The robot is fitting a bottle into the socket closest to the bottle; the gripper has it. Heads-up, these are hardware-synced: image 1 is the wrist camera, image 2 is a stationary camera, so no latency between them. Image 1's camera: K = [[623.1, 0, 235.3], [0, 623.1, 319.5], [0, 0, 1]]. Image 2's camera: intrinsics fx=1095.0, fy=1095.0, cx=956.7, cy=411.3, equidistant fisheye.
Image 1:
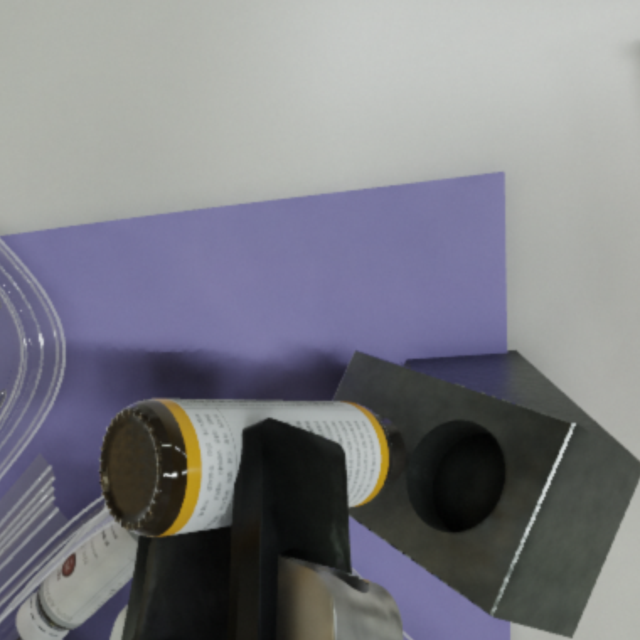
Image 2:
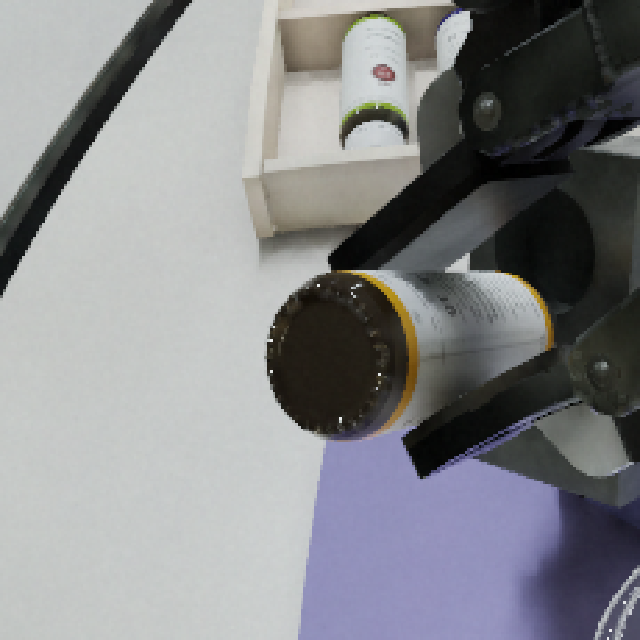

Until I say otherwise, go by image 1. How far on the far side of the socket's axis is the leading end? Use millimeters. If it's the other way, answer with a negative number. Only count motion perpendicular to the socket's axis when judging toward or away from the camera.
14.9
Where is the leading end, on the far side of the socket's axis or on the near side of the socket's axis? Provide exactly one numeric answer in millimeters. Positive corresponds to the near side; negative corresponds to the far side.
-14.9
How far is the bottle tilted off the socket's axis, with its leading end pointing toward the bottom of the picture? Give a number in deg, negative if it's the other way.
-16
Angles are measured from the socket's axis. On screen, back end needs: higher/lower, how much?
Higher, 16°
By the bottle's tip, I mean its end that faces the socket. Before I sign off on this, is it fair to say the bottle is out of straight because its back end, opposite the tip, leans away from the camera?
No
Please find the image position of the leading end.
(374, 451)
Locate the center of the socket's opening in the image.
(452, 474)
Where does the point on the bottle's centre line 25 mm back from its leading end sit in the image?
(304, 456)
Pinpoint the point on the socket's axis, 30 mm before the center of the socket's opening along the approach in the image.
(367, 436)
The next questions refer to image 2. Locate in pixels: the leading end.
(516, 334)
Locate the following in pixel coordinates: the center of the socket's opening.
(543, 250)
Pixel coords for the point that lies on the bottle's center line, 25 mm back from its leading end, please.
(461, 341)
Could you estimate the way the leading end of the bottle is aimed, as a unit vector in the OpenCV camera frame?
[0.01, -0.11, 0.99]
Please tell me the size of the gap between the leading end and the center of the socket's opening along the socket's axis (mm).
11.2 mm
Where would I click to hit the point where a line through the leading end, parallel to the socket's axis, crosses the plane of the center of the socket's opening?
(551, 323)
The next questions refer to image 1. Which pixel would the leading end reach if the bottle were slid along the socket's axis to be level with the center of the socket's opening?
(403, 463)
